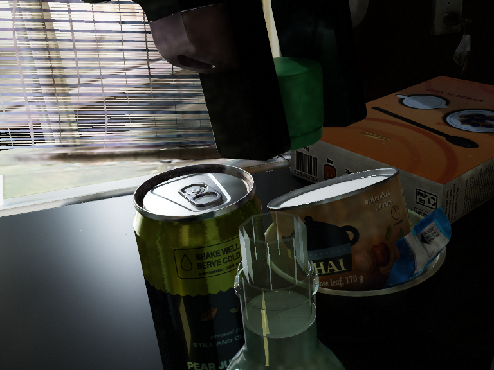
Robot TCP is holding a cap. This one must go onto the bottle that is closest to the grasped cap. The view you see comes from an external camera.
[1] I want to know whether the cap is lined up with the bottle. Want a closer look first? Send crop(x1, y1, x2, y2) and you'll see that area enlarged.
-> crop(120, 30, 410, 320)
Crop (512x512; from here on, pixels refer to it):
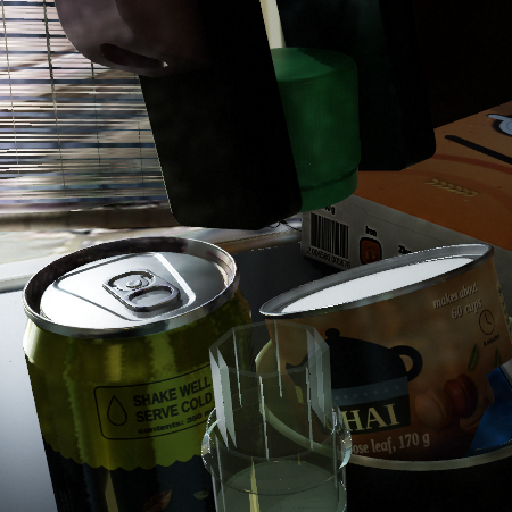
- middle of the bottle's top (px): (268, 347)
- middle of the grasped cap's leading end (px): (281, 186)
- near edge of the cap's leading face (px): (284, 215)
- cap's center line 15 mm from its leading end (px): (276, 94)
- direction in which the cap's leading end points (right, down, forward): [0.08, 0.90, 0.43]
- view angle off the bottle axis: 61°
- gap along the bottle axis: 2.7 cm
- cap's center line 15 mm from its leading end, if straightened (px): (274, 93)

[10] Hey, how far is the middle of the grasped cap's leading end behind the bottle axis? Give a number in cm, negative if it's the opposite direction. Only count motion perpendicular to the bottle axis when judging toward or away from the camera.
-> 0.4

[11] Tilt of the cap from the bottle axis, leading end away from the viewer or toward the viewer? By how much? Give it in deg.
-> away, 1°

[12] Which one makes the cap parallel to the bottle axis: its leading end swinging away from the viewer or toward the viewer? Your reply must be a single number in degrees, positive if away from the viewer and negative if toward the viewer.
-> -1
